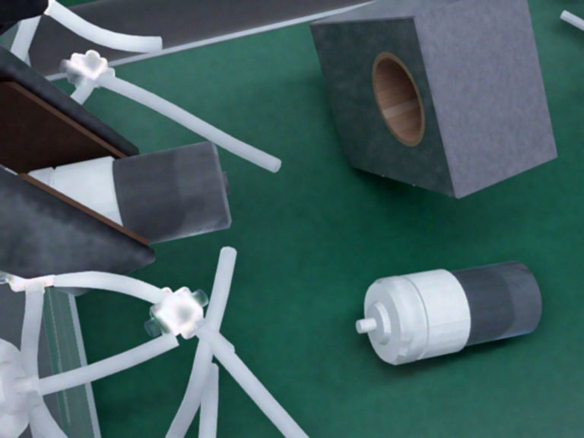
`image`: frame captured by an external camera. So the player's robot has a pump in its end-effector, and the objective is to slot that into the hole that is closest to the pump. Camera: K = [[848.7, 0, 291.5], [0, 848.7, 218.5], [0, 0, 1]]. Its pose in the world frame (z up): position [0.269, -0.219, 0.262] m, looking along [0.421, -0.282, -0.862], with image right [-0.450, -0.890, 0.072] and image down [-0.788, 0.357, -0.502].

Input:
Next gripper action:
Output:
Swing the pump's back end 9 deg toward the bottom of the picture and 13 deg toward the viewer, pivoting on its leading end. Move the pump 5.2 mm toward the top of the picture and 10.2 mm away from the viewer. Then push it straight in.
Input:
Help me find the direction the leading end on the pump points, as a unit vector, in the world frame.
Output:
[-0.25, -0.96, 0.11]
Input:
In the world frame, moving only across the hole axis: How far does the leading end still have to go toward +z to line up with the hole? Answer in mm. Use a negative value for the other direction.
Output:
-6.1
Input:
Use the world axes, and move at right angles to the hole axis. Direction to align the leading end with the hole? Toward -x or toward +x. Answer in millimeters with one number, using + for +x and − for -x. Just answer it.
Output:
9.7
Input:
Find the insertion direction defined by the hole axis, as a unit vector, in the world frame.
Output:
[0.00, -1.00, 0.00]
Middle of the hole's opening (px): [397, 99]
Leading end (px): [228, 182]
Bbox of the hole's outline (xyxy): [375, 57, 421, 141]
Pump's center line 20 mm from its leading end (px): [156, 197]
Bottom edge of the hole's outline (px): [412, 140]
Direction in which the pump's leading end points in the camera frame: [0.98, -0.20, 0.07]
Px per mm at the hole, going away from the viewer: 1.4
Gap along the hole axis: 61.2 mm
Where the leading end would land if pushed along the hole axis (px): [417, 110]
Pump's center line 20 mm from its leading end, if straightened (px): [160, 208]
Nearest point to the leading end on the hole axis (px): [213, 168]
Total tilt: 16 deg
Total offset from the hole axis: 11.5 mm
